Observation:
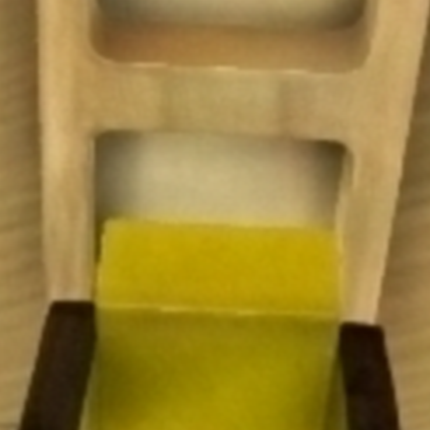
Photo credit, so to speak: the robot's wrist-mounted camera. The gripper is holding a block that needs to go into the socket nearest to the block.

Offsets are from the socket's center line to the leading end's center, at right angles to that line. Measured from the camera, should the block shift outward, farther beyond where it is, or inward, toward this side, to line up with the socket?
Outward
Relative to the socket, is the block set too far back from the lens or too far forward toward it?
Too far forward toward the lens, 5 mm.
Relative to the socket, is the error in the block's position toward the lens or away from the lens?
Toward the lens
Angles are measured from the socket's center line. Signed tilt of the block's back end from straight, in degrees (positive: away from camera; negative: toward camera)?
+5°
